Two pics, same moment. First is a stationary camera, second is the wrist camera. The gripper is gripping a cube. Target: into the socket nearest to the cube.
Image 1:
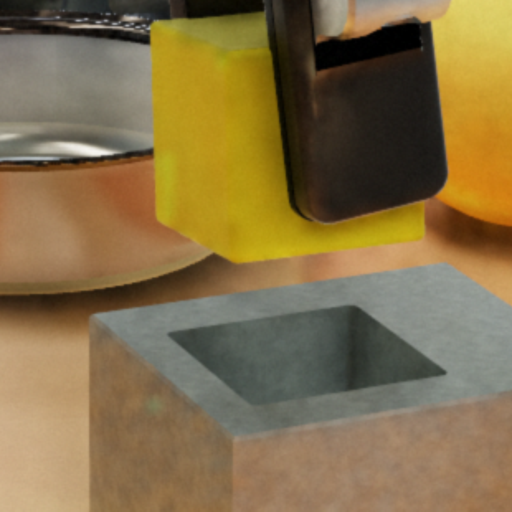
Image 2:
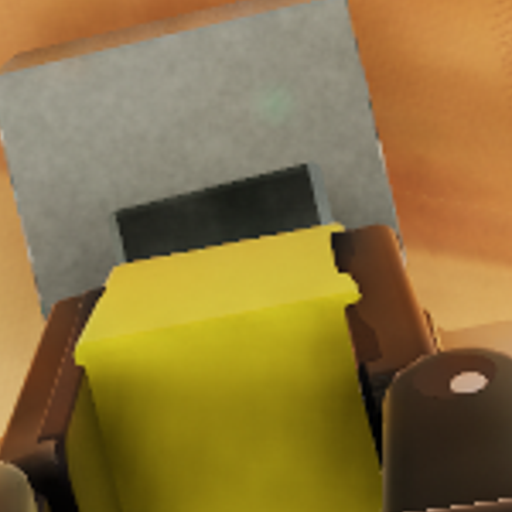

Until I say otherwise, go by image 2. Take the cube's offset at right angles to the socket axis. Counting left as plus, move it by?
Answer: -1 mm
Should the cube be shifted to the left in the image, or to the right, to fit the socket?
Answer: It should be shifted to the right.
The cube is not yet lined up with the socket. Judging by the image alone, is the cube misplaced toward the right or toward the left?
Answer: Toward the left
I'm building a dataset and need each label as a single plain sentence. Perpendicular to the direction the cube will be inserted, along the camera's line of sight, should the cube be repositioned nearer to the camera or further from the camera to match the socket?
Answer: It should be repositioned nearer to the camera.
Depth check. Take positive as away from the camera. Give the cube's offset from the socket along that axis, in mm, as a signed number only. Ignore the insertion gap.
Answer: +3
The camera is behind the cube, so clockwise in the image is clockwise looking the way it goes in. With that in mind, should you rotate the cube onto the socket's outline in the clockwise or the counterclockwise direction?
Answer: Rotate it in the counterclockwise direction.
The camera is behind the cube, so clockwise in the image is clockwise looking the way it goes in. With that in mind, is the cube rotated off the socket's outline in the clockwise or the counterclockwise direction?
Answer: It's rotated off in the clockwise direction.
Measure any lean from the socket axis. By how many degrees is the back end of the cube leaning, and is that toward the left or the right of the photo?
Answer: 6°, toward the left.
